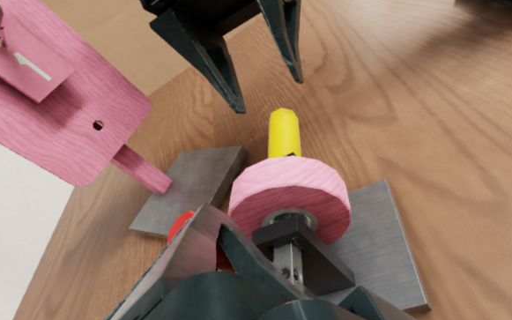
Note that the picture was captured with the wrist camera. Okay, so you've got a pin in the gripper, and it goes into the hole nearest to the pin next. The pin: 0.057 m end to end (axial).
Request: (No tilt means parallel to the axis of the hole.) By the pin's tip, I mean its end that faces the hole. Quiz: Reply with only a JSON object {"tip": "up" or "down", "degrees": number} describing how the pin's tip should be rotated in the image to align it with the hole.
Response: {"tip": "down", "degrees": 8}
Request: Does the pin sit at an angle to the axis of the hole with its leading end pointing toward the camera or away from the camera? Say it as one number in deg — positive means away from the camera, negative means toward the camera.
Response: -5
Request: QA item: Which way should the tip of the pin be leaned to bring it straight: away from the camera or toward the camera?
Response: The tip should be leaned 5° away from the camera.
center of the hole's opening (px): x=282, y=274
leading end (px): x=281, y=273
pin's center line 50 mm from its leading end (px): x=194, y=236
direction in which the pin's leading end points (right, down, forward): [0.60, 0.50, 0.63]
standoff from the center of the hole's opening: 3 mm
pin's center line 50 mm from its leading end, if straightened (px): x=211, y=223
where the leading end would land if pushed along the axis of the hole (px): x=283, y=275
